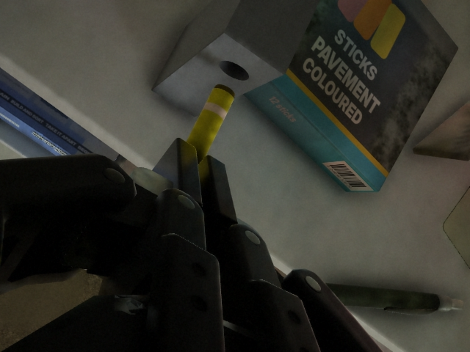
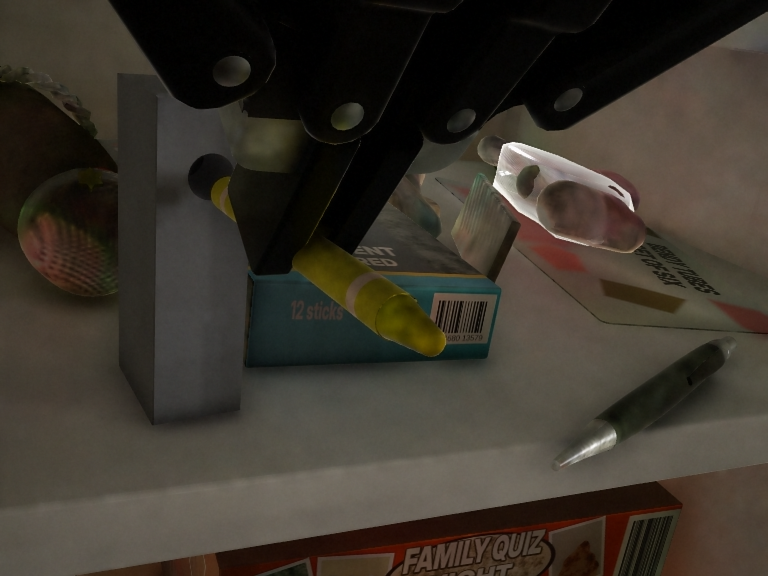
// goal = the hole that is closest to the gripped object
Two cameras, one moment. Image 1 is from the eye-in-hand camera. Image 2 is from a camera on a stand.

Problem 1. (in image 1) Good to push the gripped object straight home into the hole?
No. Shift the gripped object 1.8 mm toward the viewer. Then slide it straight in.
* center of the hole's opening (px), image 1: [233, 70]
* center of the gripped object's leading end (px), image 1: [225, 89]
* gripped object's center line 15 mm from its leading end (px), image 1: [206, 127]
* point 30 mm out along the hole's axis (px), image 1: [195, 146]
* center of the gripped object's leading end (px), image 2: [224, 191]
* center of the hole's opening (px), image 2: [211, 177]
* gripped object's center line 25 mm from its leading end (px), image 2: [267, 222]
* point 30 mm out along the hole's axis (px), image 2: [261, 213]
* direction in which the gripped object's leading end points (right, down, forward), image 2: [-0.51, -0.35, 0.79]
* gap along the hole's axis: 6.8 mm
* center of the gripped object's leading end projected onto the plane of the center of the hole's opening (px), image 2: [214, 183]
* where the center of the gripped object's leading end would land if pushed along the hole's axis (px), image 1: [233, 73]
